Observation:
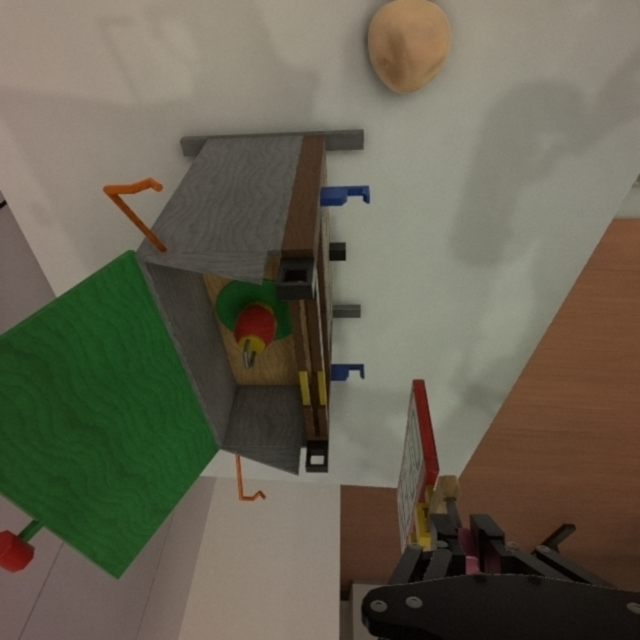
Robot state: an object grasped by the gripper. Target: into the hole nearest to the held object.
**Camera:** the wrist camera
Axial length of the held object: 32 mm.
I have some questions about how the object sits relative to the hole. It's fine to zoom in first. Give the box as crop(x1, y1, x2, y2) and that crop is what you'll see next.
crop(380, 460, 480, 560)
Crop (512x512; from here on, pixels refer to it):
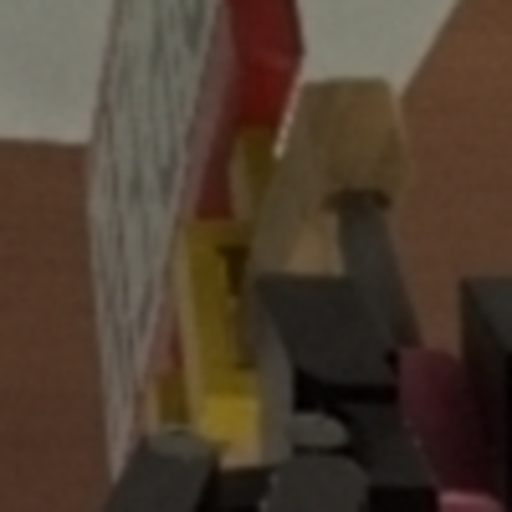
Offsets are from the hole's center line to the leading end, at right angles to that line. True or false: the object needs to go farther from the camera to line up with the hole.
True
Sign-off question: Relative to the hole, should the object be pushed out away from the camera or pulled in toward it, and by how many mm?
Out away from the camera, 3.6 mm
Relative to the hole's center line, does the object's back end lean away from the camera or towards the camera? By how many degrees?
13 degrees towards
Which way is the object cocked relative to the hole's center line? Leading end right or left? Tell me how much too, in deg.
4 degrees left
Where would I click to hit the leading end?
(353, 194)
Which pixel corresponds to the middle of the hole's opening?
(354, 202)
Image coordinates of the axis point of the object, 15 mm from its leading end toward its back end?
(392, 345)
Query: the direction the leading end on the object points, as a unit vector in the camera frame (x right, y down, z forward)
[0.05, -0.50, 0.86]
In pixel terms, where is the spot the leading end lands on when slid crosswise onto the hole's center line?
(356, 210)
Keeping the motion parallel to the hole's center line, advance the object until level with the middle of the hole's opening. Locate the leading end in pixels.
(352, 186)
